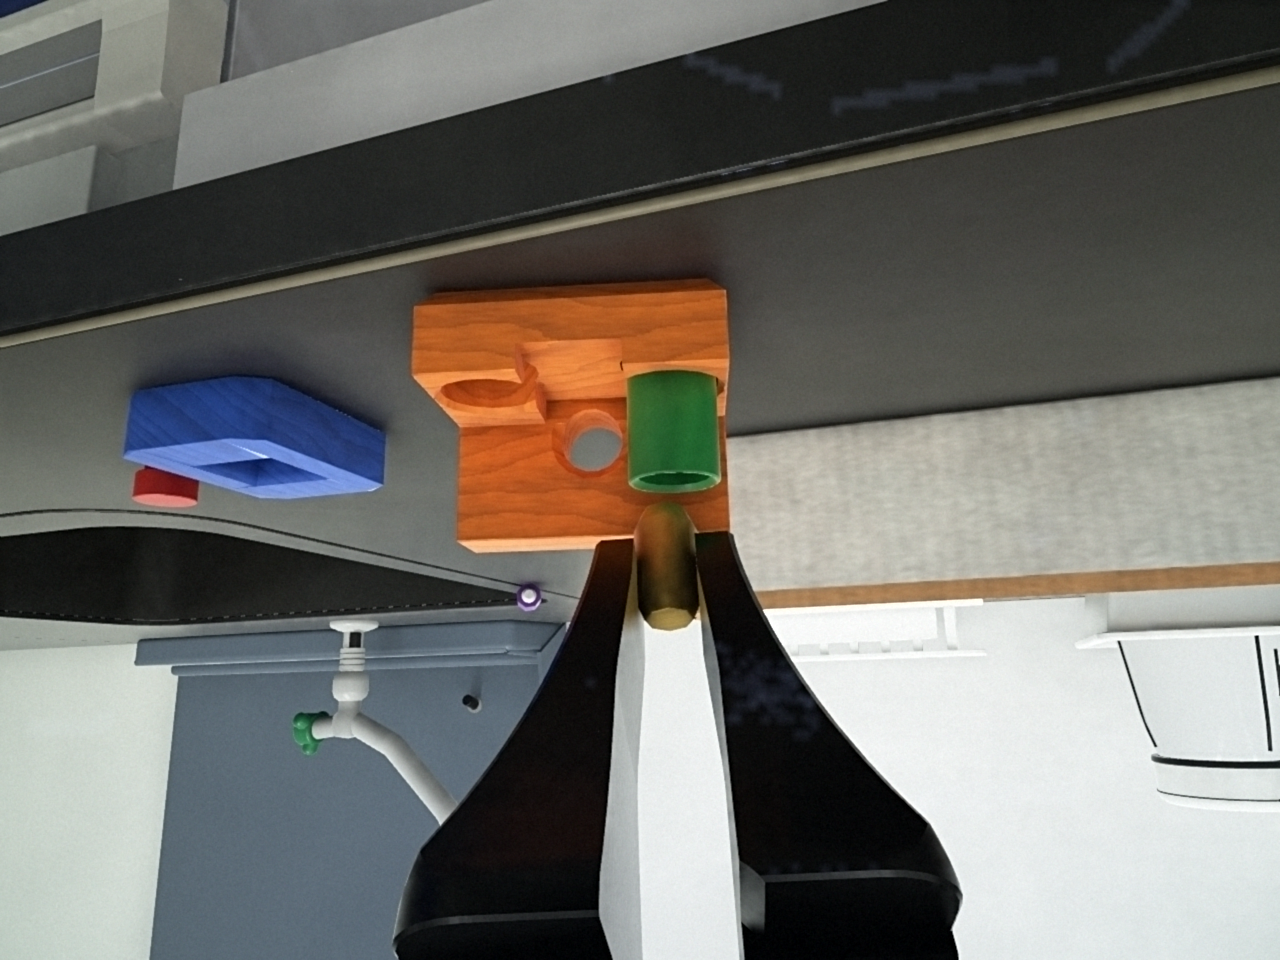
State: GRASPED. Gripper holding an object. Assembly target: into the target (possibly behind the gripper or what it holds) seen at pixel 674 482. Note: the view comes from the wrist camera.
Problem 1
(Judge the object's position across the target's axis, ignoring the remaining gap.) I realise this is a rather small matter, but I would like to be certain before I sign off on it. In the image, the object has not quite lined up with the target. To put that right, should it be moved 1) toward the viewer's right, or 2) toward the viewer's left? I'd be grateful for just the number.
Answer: 1

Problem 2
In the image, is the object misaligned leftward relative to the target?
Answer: Yes

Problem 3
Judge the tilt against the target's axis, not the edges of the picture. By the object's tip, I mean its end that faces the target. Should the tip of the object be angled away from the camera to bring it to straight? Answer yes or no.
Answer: no

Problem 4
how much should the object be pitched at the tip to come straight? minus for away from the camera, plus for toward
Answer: +24°

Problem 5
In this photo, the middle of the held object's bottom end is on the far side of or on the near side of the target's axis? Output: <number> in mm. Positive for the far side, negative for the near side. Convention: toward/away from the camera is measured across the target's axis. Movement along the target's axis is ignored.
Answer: -1.6

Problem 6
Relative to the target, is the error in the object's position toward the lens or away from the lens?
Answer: Toward the lens

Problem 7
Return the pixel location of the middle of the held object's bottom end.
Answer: [664, 513]

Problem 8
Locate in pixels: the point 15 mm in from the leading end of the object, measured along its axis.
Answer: [667, 581]

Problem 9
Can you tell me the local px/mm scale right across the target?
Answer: 5.1

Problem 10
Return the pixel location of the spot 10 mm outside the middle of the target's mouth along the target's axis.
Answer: [676, 533]

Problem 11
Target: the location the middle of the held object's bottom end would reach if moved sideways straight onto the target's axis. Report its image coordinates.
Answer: [675, 515]

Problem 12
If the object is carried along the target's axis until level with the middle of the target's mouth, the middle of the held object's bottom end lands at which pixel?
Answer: [663, 481]

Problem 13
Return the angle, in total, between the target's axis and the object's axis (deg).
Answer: 24
